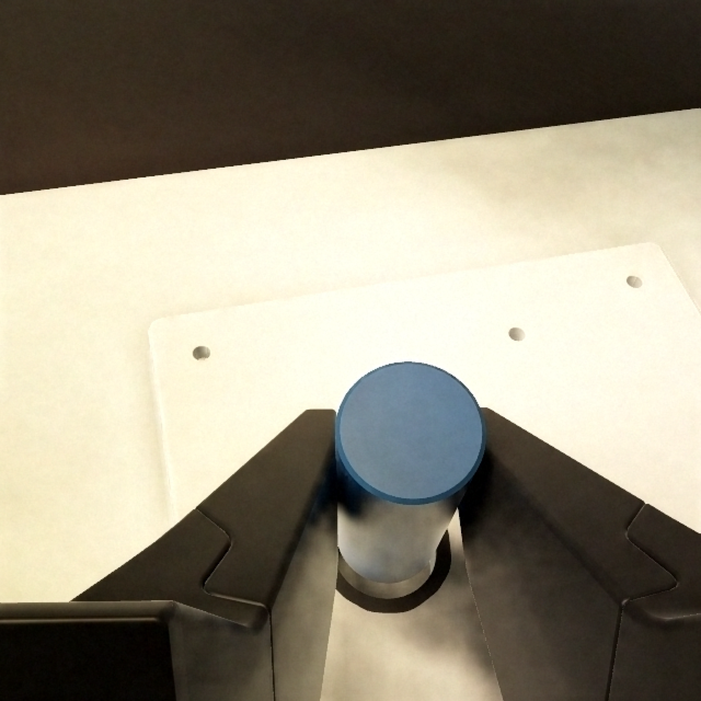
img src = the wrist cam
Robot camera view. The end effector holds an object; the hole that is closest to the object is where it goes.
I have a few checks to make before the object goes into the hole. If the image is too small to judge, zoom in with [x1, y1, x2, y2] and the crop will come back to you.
[160, 220, 570, 630]
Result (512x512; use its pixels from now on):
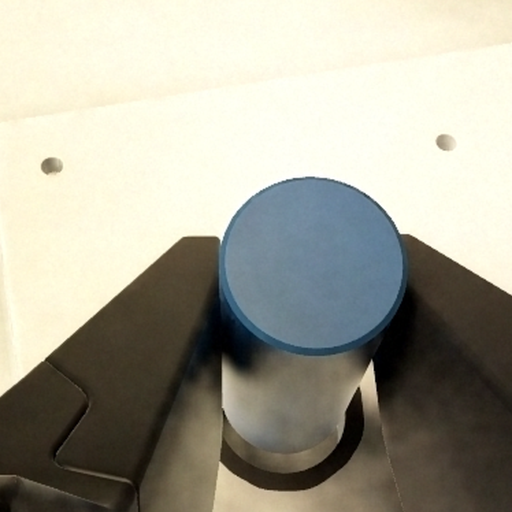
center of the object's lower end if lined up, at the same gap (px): (285,389)
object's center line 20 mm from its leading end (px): (293,349)

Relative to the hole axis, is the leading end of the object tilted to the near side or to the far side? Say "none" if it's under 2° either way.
far side

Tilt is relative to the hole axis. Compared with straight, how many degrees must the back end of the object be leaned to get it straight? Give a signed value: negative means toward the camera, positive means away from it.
+10.7°
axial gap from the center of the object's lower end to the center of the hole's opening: 6.5 mm
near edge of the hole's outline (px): (266,471)
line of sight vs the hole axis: 22.6°
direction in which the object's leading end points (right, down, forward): [-0.01, 0.42, 0.91]
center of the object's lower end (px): (283,389)
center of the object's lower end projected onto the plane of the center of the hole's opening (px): (279,409)
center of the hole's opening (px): (281,409)

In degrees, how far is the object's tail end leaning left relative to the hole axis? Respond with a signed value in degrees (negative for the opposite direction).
-0.1
